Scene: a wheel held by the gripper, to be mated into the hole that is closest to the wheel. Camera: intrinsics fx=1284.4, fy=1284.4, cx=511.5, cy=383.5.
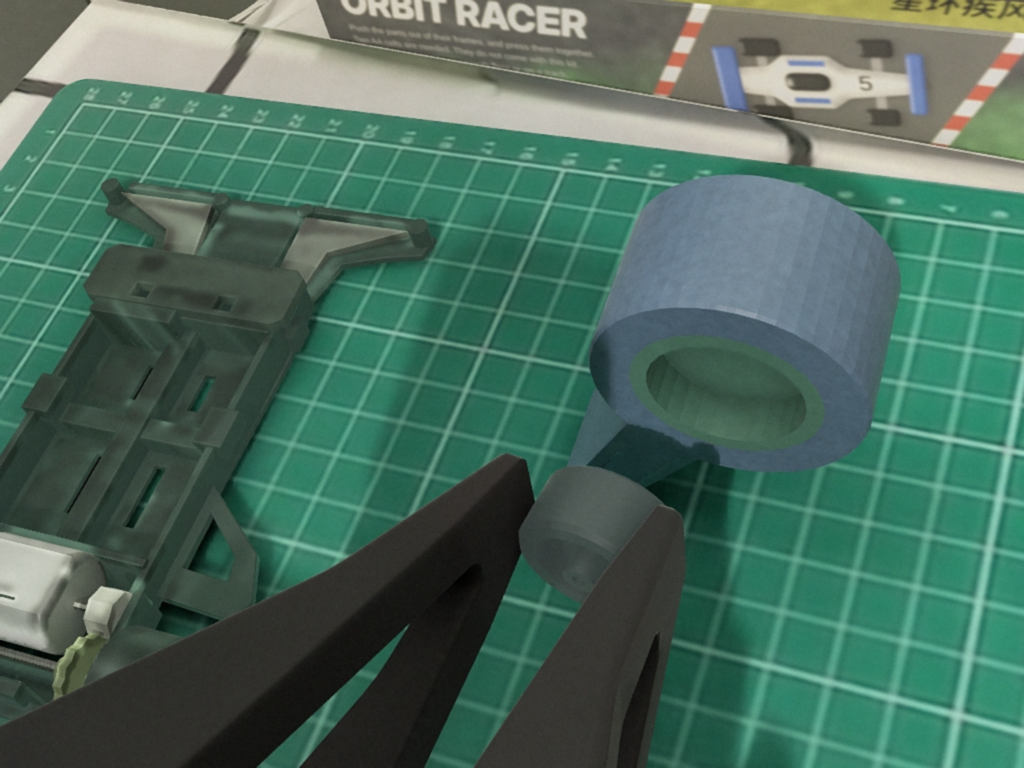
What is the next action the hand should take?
Tilt the wheel's tail end 9 degrees right and 3 degrees farther from the camera, pivoting on its leading end. Move the wheel 10.0 mm right and 4.1 mm closer to the camera. Then guide it straight in.
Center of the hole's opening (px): (724, 396)
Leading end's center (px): (616, 510)
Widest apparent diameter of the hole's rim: 164 px
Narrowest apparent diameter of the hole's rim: 86 px
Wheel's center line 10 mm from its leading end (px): (586, 566)
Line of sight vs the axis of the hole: 58 degrees
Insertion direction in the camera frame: [0.32, -0.81, 0.49]
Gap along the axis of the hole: 21.1 mm
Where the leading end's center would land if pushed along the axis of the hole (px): (655, 390)
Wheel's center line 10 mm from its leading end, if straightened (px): (596, 572)
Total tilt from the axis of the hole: 9 degrees
